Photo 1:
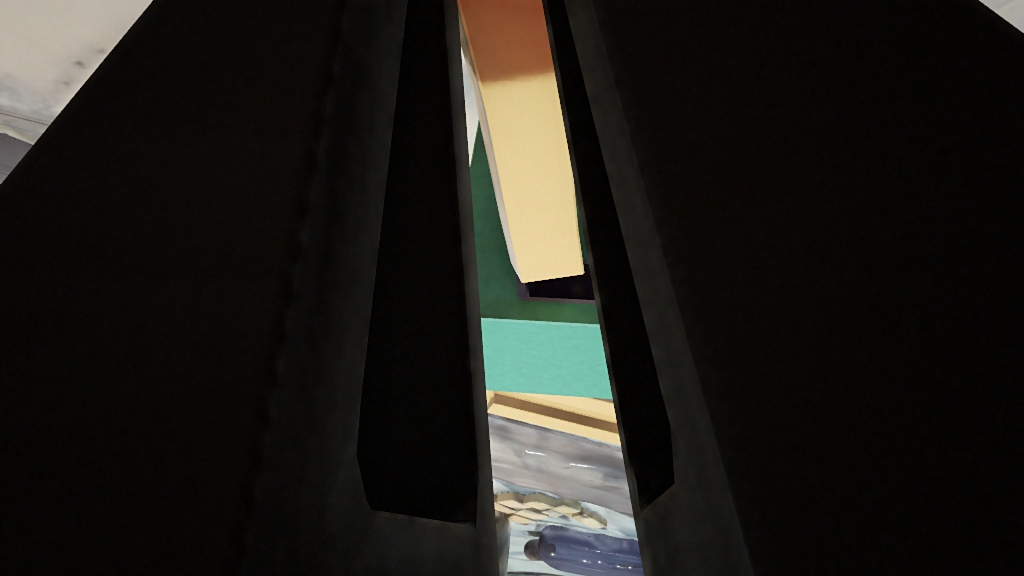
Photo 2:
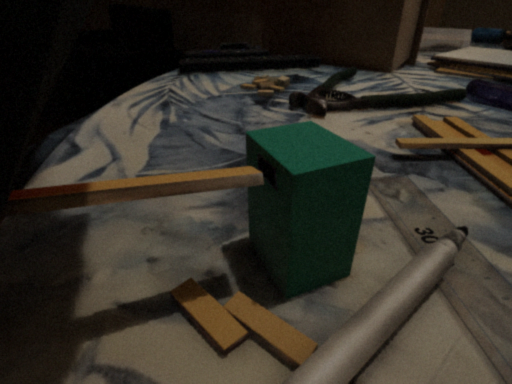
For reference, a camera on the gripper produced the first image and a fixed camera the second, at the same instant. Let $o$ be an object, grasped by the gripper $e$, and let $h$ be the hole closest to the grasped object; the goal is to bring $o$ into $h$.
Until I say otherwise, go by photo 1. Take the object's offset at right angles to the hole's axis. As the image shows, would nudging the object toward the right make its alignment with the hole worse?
No
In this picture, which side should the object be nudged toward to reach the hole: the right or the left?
It should be nudged toward the right.
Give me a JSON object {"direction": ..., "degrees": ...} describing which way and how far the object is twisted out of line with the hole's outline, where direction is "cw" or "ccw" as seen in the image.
{"direction": "ccw", "degrees": 12}
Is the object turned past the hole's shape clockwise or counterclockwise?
counterclockwise
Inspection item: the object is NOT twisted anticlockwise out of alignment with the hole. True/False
False
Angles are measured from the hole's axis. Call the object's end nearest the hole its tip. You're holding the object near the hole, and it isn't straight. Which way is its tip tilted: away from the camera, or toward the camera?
away
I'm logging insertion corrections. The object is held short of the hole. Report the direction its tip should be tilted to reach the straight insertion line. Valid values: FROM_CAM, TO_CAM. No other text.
TO_CAM
